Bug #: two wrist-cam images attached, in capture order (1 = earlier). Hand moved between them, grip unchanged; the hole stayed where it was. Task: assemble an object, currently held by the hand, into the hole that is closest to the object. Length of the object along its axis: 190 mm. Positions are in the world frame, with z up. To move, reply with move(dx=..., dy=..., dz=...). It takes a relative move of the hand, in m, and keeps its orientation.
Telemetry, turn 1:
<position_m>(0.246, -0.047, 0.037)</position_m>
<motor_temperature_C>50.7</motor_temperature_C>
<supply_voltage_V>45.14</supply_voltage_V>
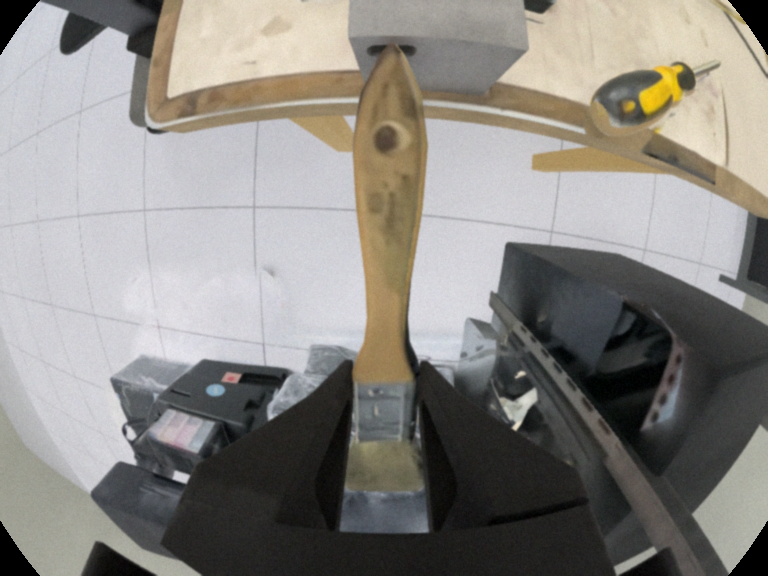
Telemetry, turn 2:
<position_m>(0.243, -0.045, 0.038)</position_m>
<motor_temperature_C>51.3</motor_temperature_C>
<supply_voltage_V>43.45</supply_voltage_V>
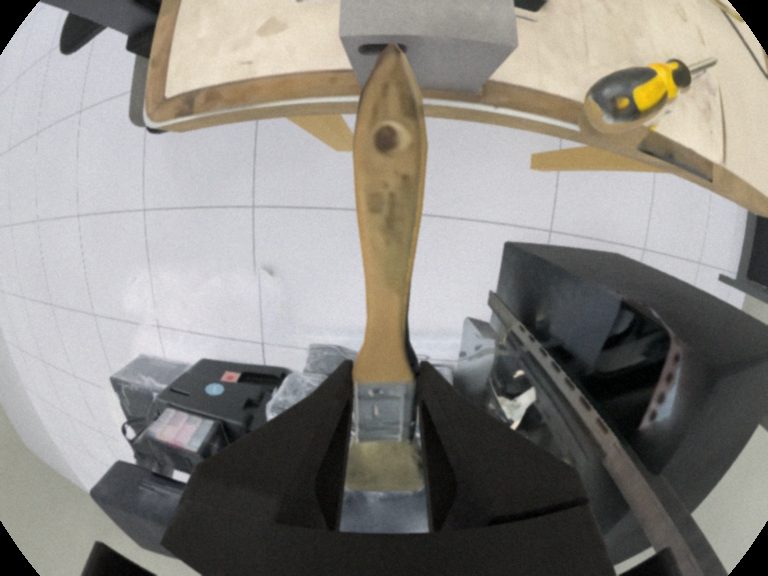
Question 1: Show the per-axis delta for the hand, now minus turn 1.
(-0.003, 0.002, 0.001)

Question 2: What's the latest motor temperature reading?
51.3 C

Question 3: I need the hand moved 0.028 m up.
move(dx=0.000, dy=0.000, dz=0.028)
